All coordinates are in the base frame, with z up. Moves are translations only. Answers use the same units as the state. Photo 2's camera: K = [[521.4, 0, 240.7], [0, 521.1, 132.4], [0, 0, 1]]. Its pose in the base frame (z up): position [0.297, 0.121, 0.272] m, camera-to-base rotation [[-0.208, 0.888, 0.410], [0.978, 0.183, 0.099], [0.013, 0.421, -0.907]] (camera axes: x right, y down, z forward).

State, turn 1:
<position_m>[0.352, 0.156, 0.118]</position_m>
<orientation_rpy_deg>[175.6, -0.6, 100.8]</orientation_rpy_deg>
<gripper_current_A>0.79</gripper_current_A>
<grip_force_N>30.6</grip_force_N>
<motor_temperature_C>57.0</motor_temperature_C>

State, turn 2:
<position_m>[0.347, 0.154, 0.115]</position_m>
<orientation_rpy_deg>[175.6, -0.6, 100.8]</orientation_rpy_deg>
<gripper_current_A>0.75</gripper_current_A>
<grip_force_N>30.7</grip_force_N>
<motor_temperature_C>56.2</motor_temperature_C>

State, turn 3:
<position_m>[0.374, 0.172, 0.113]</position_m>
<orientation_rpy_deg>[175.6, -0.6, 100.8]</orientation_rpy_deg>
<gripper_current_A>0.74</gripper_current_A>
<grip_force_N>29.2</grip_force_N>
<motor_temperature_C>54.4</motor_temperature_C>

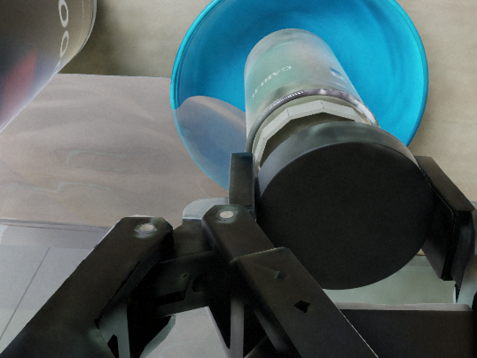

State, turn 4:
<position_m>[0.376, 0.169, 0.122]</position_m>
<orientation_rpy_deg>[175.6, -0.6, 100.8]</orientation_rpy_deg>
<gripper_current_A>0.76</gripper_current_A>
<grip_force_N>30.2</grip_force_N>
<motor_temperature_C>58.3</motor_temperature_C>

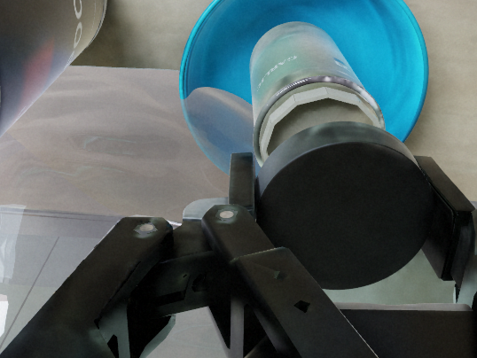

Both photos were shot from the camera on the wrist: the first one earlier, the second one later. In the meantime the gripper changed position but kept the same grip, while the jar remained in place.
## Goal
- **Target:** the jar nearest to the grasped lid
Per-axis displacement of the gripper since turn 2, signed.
[0.029, 0.015, 0.007]
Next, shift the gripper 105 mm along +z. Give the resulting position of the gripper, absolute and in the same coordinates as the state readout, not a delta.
[0.376, 0.169, 0.227]
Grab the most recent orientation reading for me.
[175.6, -0.6, 100.8]
